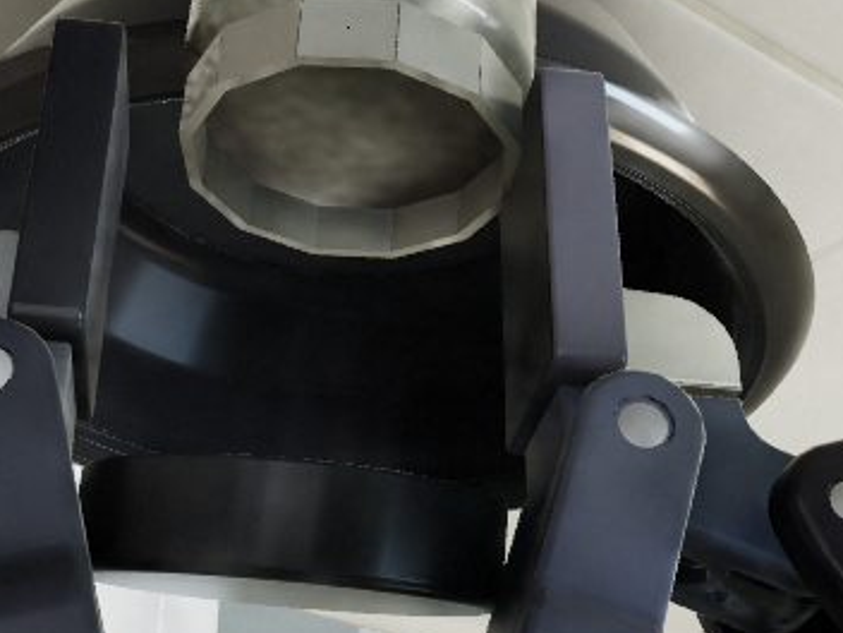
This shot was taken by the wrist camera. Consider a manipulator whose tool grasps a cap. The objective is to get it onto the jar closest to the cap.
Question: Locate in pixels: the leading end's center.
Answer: (295, 490)

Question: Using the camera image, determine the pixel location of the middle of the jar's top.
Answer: (349, 167)

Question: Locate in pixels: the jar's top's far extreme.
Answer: (339, 257)

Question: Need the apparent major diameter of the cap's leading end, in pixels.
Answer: 426

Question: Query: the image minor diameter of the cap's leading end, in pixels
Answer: 58

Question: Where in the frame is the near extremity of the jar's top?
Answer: (361, 55)

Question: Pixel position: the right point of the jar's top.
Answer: (519, 183)

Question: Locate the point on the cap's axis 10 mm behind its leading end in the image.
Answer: (286, 586)

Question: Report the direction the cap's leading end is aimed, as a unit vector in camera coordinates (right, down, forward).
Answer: [0.09, -0.98, 0.20]

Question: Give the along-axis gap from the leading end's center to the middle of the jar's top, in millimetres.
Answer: 37

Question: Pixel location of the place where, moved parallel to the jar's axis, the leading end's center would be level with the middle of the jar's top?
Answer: (323, 196)

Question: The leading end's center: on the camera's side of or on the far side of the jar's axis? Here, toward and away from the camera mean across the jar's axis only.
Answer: far side

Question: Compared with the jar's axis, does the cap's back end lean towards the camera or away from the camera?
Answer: away

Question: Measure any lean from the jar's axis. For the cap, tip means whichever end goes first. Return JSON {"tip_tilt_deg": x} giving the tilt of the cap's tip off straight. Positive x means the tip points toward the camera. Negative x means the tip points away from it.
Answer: {"tip_tilt_deg": 14}

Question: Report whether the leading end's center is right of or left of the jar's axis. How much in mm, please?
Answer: 3 mm left

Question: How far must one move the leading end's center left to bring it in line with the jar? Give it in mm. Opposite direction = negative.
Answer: -3
